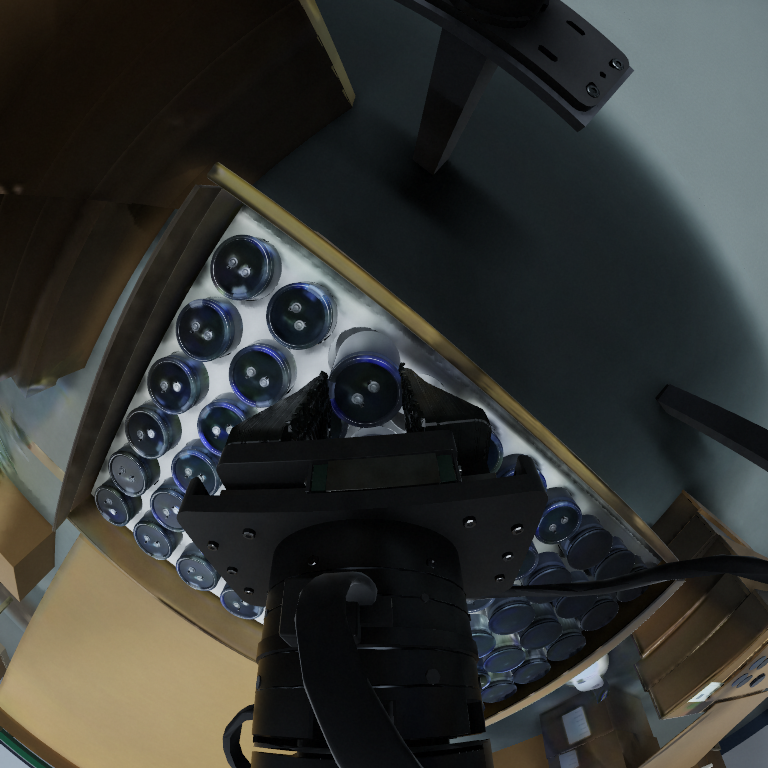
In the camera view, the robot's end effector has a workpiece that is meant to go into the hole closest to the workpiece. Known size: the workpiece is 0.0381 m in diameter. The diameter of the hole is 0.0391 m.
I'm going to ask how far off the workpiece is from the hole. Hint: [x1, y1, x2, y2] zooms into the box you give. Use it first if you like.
[300, 300, 440, 440]
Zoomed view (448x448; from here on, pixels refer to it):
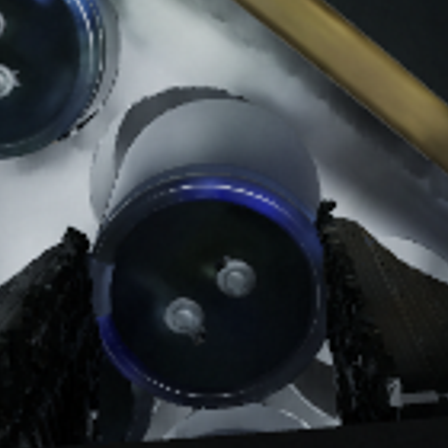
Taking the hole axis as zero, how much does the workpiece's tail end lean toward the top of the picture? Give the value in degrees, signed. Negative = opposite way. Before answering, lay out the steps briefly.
Leading end at (218,196)
50 mm back along its center line: (209,300)
If it were straight, that would be at (203,262)
The difference has a component of 38.4 px toward the bottom of the picture
At about 6.47 px/mm, that's 38.4 / 6.47 = 5.9 mm
Its tail end leans asin(5.9 / 50) = 7° that way, so its leading end points toward the top of the picture
=> -7
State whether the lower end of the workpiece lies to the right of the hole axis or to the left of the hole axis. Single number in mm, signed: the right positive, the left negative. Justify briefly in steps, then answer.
Leading end at (218,196), hole at (192,189)
Gap along the axis ≈ 4.4 mm
Pushed straight in, it lands at (219,191)
Its miss has a component of 26.7 px to the right
Scale that way ≈ 5.23 px/mm
Offset = 26.7 / 5.23 = 5.1 mm
=> 5.1
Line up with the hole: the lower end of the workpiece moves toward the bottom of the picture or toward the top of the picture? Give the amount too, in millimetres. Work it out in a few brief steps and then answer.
Leading end at (218,196), hole at (192,189)
Gap along the axis ≈ 4.4 mm
Pushed straight in, it lands at (219,191)
Its miss has a component of 2.4 px toward the bottom of the picture
Scale that way ≈ 5.14 px/mm
Offset = 2.4 / 5.14 = 0.5 mm
=> 0.5 mm up
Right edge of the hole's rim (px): (296,189)
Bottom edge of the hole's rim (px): (194,289)
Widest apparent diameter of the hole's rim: 206 px
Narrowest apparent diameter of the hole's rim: 199 px
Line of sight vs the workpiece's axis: 18°
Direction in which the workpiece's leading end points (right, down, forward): [-0.01, -0.37, 0.93]
